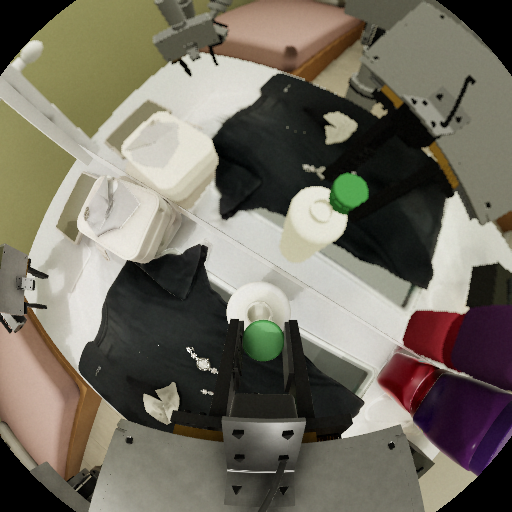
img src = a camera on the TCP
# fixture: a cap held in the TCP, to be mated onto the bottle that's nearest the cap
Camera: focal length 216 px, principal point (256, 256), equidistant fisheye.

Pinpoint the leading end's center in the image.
(263, 336)
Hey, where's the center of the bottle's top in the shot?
(258, 315)
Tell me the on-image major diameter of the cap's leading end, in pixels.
38
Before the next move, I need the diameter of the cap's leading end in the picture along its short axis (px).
36
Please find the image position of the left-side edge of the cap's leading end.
(244, 336)
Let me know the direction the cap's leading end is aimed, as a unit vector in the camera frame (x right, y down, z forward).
[0.03, 0.25, 0.97]
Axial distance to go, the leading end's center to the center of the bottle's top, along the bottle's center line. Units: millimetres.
Hard to tell from nearly end-on: probably 10 to 32 mm. A side view would help.
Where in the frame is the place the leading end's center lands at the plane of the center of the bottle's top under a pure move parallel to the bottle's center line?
(263, 332)
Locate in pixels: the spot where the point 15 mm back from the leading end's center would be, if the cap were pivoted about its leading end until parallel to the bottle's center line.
(263, 341)
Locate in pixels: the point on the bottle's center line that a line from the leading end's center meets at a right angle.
(258, 318)
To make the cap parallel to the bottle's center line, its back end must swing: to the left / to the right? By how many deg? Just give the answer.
0 degrees
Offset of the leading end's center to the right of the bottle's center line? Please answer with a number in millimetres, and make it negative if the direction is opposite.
4
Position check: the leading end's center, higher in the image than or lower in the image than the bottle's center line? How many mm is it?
16 mm lower
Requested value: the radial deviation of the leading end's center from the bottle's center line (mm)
17
